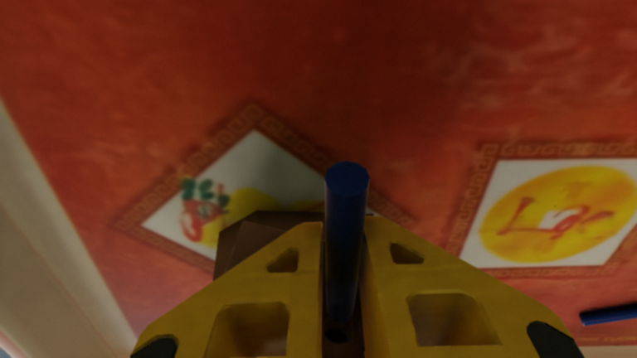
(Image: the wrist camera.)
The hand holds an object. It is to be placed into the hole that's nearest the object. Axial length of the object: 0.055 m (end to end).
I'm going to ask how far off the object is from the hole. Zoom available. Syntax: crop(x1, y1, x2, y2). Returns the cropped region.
crop(270, 228, 400, 358)
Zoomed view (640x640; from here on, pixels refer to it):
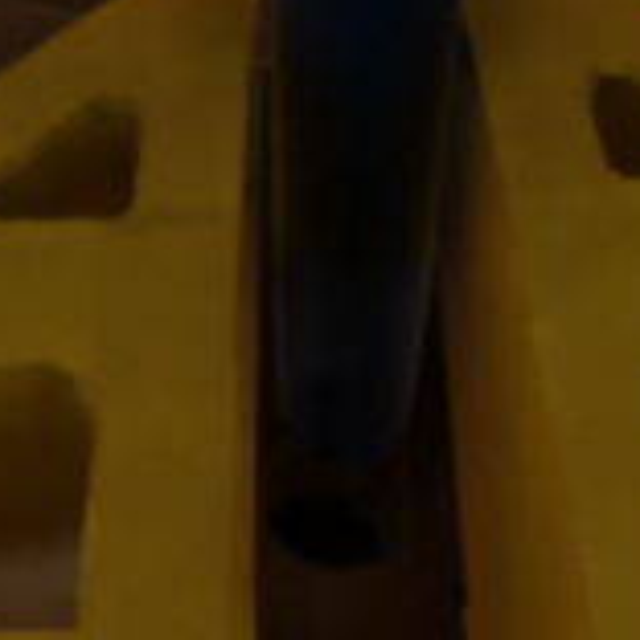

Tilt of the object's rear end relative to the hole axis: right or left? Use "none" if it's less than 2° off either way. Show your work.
Leading end at [345, 404]
30 mm back along its center line: [360, 122]
If it were straight, that would be at [400, 204]
The difference has a component of 36.6 px left
At about 25.46 px/mm, that's 36.6 / 25.46 = 1.4 mm
Its rear end leans asin(1.4 / 30) = 3° that way, so its leading end points right
Answer: Left

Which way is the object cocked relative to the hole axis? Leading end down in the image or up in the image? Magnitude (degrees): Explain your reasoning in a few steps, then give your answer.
Leading end at [345, 404]
30 mm back along its center line: [360, 122]
If it were straight, that would be at [400, 204]
The difference has a component of 84.6 px up in the image
At about 24.17 px/mm, that's 84.6 / 24.17 = 3.5 mm
Its rear end leans asin(3.5 / 30) = 7° that way, so its leading end points down in the image
Answer: Down, 7°

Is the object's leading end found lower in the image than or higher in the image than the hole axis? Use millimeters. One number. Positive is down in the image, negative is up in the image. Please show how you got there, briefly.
Leading end at [345, 404], hole at [338, 487]
Gap along the axis ≈ 2.2 mm
Pushed straight in, it lands at [342, 415]
Its miss has a component of 71.7 px up in the image
Scale that way ≈ 20.06 px/mm
Offset = 71.7 / 20.06 = 3.6 mm
Answer: -3.6

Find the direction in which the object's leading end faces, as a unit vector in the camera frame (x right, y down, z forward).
[0.02, 0.59, 0.80]

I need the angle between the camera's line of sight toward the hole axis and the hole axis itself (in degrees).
13°

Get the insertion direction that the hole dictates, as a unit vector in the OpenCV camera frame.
[-0.03, 0.50, 0.87]
